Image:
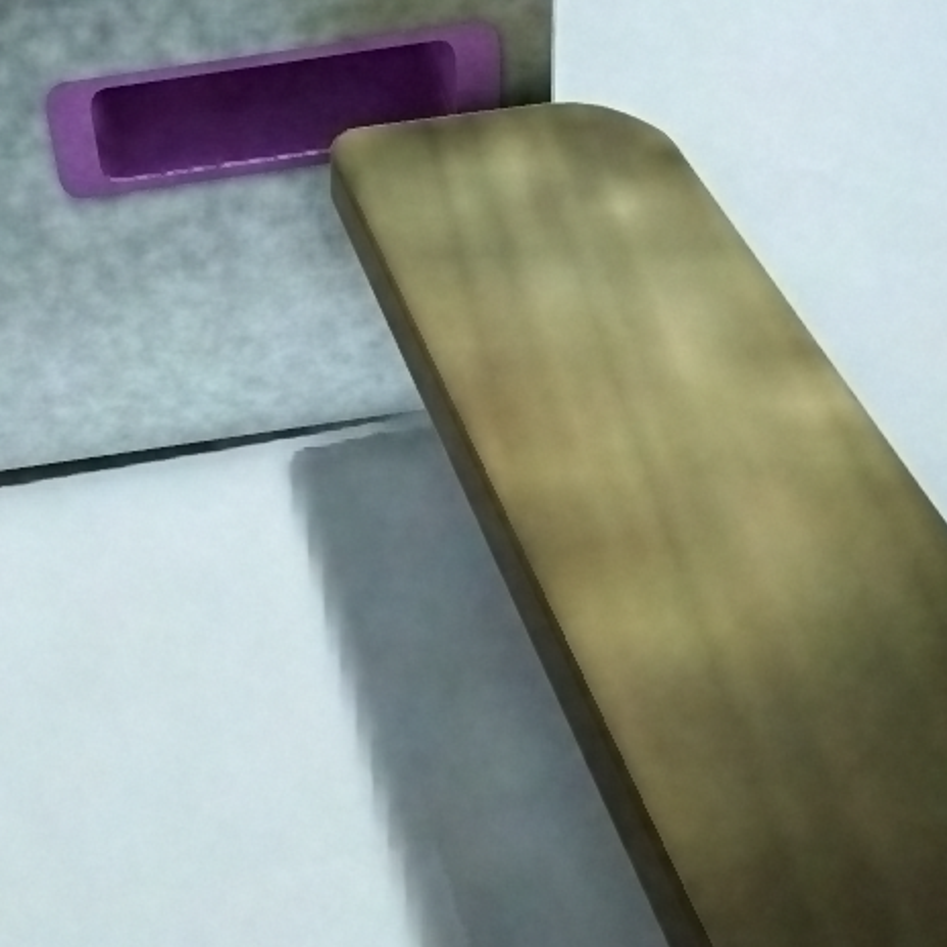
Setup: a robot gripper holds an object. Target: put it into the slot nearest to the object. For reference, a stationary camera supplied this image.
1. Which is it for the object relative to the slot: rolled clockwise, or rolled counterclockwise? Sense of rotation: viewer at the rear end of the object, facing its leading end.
clockwise
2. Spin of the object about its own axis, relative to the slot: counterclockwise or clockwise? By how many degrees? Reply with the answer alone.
clockwise, 4°
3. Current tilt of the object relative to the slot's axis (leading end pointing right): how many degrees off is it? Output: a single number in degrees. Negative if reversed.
-2
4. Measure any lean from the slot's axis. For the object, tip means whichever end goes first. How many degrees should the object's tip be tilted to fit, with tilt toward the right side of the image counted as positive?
2°
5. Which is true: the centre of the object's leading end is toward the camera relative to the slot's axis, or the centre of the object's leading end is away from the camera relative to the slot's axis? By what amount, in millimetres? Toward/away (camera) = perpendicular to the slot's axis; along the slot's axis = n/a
away, 8.3 mm
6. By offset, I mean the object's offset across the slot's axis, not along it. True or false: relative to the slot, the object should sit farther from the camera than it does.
False
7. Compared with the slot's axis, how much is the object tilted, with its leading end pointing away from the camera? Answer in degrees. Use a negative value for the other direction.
5
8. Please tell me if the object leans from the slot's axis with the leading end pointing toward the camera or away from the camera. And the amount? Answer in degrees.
away, 5°
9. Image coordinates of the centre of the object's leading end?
(485, 136)
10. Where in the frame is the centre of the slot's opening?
(276, 112)
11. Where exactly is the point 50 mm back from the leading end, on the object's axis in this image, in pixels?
(668, 477)
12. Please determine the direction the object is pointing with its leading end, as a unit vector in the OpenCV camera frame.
[-0.10, -0.54, 0.84]
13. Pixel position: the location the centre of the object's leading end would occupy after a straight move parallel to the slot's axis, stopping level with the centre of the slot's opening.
(481, 125)
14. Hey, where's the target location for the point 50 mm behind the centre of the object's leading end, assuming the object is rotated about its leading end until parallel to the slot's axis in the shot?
(649, 530)
